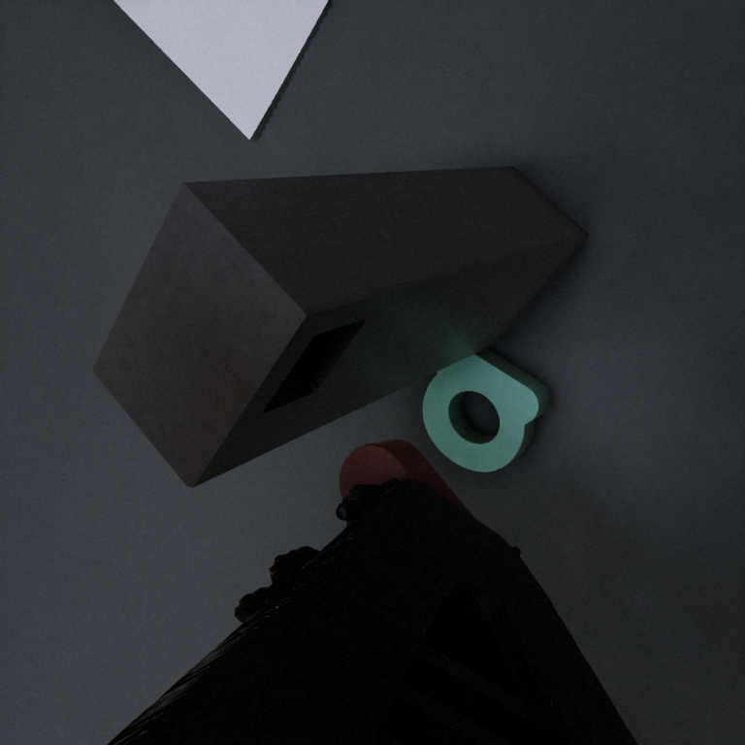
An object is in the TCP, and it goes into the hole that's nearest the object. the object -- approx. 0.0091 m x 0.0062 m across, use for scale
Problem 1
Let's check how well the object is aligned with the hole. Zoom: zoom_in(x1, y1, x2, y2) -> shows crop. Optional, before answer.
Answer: zoom_in(180, 220, 470, 510)
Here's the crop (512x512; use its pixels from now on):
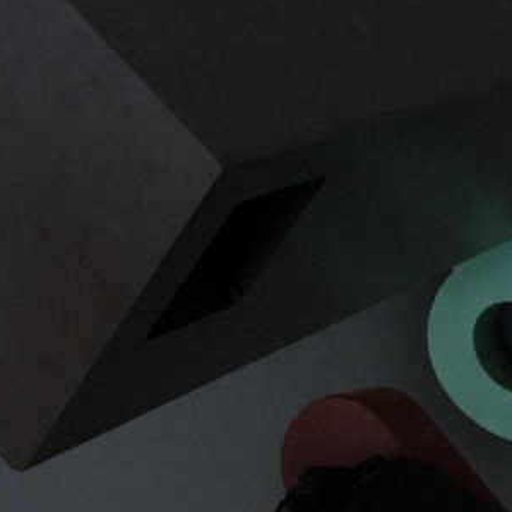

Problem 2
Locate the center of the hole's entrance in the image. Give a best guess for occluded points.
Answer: (236, 257)

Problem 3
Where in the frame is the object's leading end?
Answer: (321, 407)

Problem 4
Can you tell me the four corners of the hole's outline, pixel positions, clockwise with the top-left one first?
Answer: (237, 203), (331, 173), (236, 304), (141, 343)

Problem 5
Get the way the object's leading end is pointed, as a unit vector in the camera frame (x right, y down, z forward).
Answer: [-0.60, -0.72, 0.35]

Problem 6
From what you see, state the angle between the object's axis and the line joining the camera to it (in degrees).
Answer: 73.5°

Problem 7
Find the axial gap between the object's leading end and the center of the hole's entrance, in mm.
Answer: 11.5 mm

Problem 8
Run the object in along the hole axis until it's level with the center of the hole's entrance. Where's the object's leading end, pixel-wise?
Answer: (208, 283)

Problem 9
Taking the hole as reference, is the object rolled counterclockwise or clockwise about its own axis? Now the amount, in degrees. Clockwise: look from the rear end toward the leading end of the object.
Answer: clockwise, 9.5°

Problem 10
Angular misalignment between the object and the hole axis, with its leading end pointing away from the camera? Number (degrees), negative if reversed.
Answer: 5.9

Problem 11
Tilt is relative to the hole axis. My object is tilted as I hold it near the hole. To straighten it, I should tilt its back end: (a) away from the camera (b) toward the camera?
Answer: a

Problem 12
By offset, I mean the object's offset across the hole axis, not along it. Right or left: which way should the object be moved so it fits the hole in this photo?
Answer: right

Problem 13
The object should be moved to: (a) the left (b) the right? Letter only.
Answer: b

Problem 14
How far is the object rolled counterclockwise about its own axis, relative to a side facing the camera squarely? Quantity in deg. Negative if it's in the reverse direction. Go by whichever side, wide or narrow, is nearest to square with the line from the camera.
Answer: 29.5
